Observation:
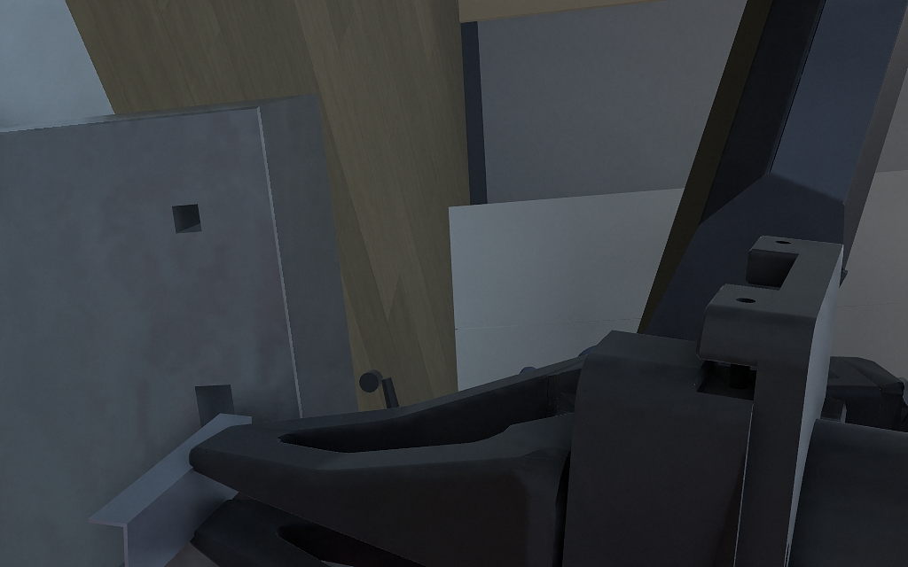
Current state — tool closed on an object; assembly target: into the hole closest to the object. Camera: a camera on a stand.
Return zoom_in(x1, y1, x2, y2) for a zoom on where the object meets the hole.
zoom_in(100, 357, 310, 567)
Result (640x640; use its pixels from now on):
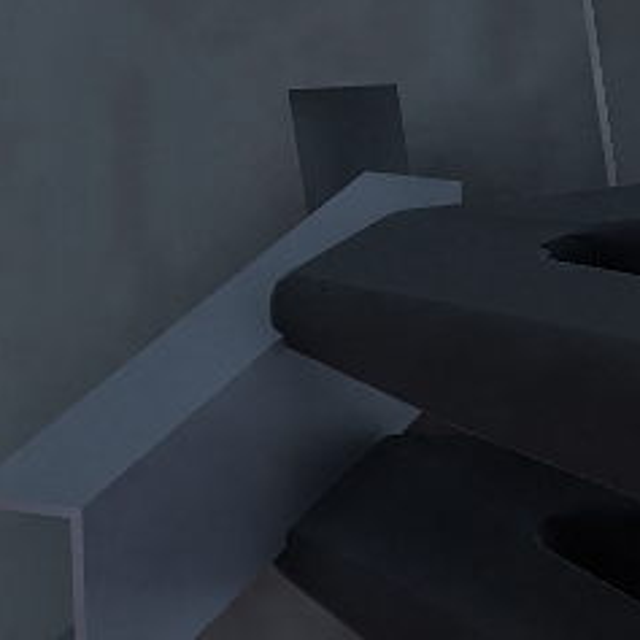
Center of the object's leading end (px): (414,272)
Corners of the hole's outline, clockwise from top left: (287,89), (396,83), (427,289), (319,293)
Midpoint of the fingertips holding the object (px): (325,384)
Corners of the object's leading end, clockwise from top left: (365,171), (460,181), (462,372), (367,361)
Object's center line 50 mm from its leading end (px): (36,610)
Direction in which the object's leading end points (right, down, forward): [0.21, -0.22, 0.95]
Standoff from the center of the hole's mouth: 4 mm
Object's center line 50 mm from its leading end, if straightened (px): (57,611)
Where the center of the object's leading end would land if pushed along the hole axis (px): (437,249)

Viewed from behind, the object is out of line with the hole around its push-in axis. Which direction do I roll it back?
Counterclockwise

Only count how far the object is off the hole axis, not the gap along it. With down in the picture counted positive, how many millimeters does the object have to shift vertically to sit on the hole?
-4 mm

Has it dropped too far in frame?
Yes
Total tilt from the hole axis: 1.3°
